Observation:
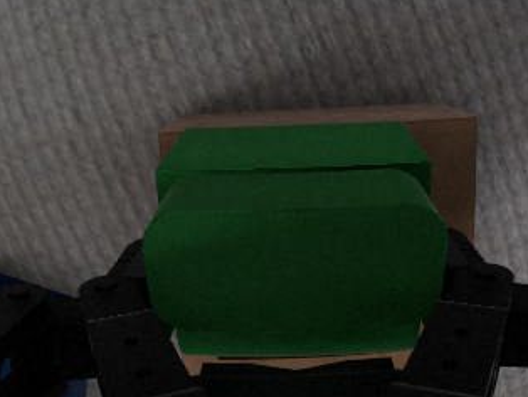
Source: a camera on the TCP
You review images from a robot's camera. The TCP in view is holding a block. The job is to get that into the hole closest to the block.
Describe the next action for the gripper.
Tilt the block's tail end 7 degrees to the near side, pivoting on its leading end. Shift the block 3.2 mm right and 20.0 mm to the far side. Then slide it straight in.
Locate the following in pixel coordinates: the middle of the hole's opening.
[310, 273]
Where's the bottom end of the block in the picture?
[296, 224]
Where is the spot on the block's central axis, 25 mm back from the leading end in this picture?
[296, 265]
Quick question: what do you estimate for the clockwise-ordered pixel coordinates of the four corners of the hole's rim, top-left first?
[201, 179], [411, 169], [407, 350], [217, 359]
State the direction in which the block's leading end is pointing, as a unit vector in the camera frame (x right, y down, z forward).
[0.05, -0.19, 0.98]
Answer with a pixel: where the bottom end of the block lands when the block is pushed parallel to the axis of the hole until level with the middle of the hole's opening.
[295, 216]
